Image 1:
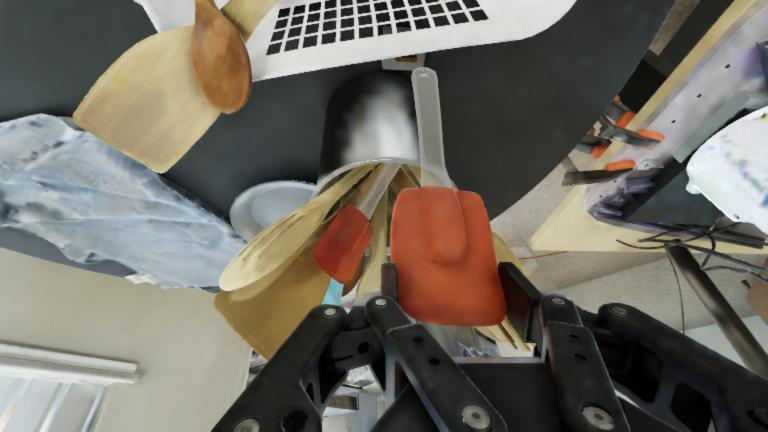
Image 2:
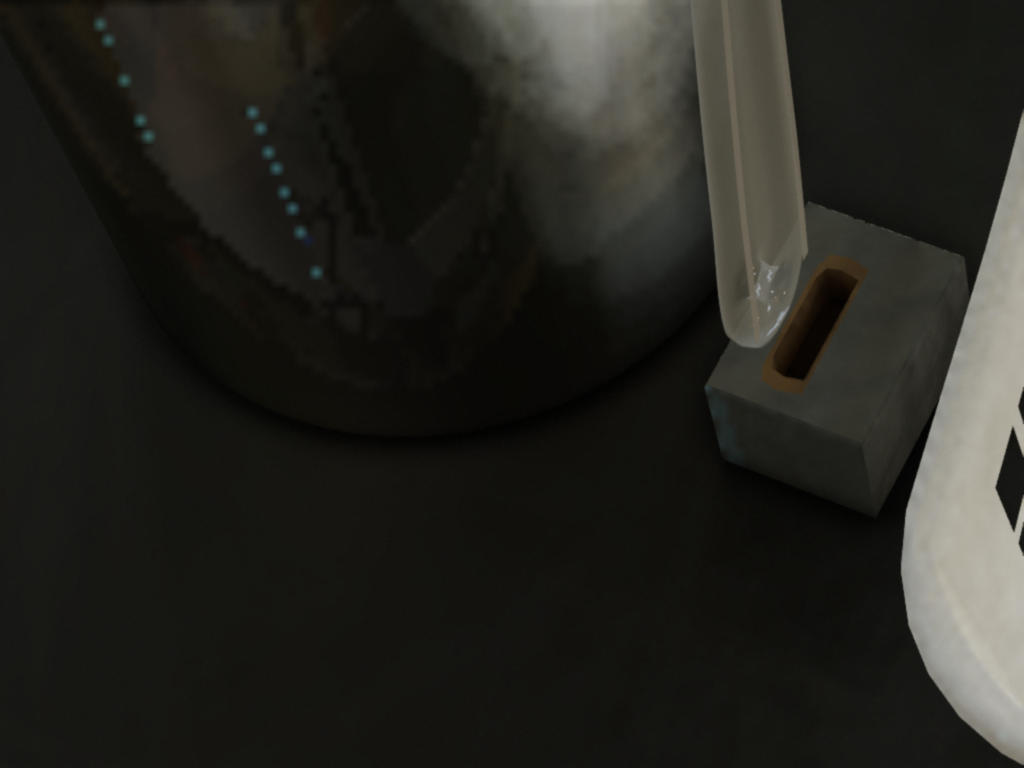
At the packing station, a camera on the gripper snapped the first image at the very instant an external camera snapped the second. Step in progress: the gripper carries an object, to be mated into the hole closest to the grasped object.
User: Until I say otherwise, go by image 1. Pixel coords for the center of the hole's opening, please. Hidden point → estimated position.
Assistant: [406, 58]
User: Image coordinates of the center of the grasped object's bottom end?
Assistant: [423, 69]
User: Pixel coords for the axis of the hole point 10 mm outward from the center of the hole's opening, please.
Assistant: [407, 63]
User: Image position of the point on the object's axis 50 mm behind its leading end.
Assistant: [426, 95]
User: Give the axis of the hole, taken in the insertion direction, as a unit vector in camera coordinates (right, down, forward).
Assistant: [-0.07, -0.78, 0.62]
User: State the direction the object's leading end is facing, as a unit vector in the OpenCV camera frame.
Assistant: [0.02, -0.76, 0.64]
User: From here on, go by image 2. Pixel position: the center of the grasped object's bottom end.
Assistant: [768, 323]
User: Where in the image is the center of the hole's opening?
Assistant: [813, 323]
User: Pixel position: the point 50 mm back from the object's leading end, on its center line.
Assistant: [750, 144]
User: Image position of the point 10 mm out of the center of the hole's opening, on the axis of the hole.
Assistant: [807, 293]
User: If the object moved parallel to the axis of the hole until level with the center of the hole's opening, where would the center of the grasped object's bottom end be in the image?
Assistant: [782, 387]
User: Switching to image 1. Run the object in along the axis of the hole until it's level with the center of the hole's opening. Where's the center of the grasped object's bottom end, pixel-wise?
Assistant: [419, 58]
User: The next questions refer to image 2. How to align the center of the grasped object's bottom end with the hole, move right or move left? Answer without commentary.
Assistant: Right
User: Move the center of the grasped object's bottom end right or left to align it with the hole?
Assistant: Right
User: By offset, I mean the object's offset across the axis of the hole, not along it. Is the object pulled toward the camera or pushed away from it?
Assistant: pulled
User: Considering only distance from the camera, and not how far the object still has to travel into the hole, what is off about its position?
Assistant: It is too close to the camera
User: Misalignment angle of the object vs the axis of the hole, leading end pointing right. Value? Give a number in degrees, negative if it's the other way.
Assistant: -4
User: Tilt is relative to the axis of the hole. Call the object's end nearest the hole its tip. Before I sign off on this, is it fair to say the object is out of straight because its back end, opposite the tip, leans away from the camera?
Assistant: Yes
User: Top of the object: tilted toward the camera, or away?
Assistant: Away
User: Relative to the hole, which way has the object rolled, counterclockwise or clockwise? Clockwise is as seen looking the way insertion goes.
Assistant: Counterclockwise
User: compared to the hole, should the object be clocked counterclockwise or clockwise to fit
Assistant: clockwise
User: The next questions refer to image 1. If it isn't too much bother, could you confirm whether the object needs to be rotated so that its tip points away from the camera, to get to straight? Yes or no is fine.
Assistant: No
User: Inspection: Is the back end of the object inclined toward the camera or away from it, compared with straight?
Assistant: The back end is inclined 3° toward the camera.
